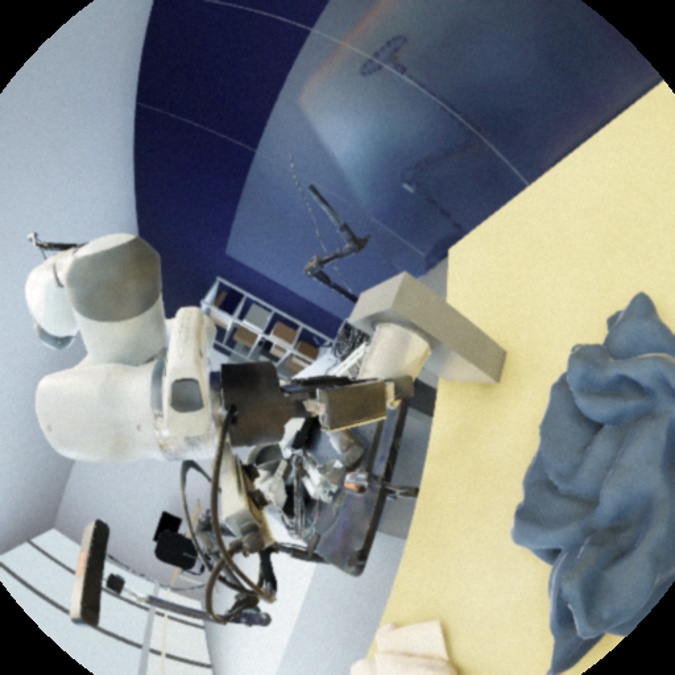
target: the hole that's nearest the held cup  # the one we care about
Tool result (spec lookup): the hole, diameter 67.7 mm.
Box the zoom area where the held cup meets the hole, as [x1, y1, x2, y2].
[340, 260, 480, 400]
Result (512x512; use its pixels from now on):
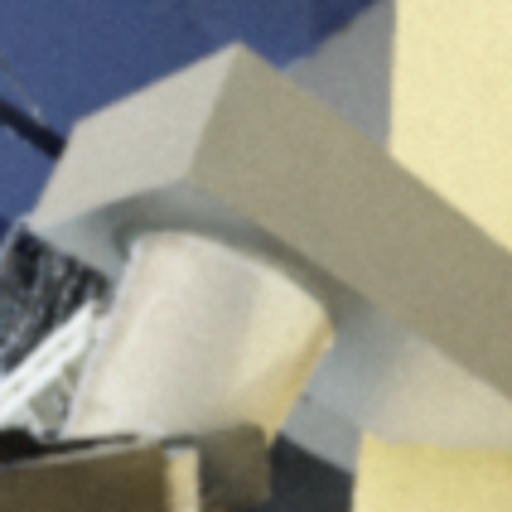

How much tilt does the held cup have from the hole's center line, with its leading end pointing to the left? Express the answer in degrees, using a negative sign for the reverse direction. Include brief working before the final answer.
Leading end at (233, 294)
30 mm back along its center line: (189, 381)
If it were straight, that would be at (196, 386)
The difference has a component of 8.3 px to the left
At about 3.46 px/mm, that's 8.3 / 3.46 = 2.4 mm
Its rear end leans asin(2.4 / 30) = 5° that way, so its leading end points to the right
Answer: -5

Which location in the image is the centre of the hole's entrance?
(225, 282)

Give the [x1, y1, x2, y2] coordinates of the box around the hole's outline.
[123, 226, 328, 332]

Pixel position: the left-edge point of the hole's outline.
(122, 242)

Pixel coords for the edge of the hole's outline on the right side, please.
(326, 323)

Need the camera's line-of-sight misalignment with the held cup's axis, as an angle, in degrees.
69°

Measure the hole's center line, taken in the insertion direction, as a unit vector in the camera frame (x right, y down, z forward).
[0.41, -0.88, 0.24]

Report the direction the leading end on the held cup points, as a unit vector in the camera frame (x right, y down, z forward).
[0.49, -0.83, 0.27]

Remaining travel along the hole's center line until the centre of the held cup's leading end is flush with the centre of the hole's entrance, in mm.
5.7 mm

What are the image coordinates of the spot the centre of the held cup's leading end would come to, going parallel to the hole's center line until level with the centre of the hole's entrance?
(239, 277)
